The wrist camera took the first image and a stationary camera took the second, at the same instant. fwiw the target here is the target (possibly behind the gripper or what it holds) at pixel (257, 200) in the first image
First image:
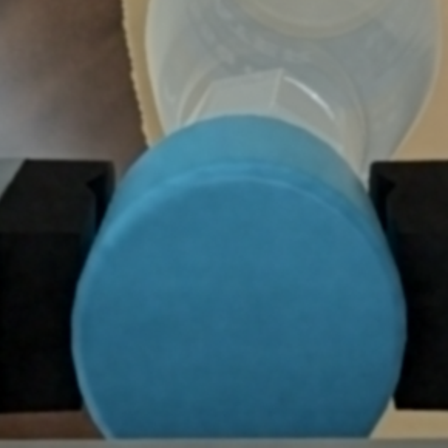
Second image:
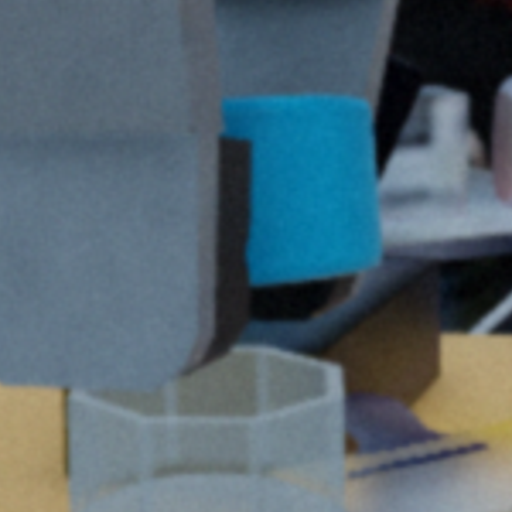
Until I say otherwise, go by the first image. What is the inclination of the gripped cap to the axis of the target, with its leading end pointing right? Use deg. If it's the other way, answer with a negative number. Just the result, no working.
-6

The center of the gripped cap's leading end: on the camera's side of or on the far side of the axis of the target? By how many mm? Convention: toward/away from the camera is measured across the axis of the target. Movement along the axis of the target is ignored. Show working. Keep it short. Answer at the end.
The first image: leading end at (241, 249), target at (257, 200)
The second image: leading end at (208, 280), target at (208, 380)
Let g be the gap along the axis, d the offset away from the first image's camera, and s the offset to the right in the first image
s ≈ -0.7 mm
In the first image it looks 5.2 mm out along the axis: 0.52 g + 0.86 d + 0.01 s = 5.2
In the second image it looks 8.7 mm out along the axis: 0.96 g - 0.13 d + 0.24 s = 8.7
Solving: g = 9.3 mm, d = 0.4 mm
So: 0.4 mm to the far side

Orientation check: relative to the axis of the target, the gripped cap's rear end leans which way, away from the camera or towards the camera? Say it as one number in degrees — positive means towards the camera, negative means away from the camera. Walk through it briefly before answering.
Leading end at (241, 249)
10 mm back along its center line: (240, 304)
If it were straight, that would be at (226, 313)
The difference has a component of 11.9 px towards the camera
At about 9.55 px/mm, that's 11.9 / 9.55 = 1.2 mm
Its rear end leans asin(1.2 / 10) = 7° that way, so its leading end points away from the camera
So: 7
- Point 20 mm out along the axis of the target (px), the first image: (233, 315)
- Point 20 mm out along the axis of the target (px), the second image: (204, 158)
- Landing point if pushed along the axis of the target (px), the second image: (209, 383)
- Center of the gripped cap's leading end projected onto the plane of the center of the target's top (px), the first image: (251, 202)
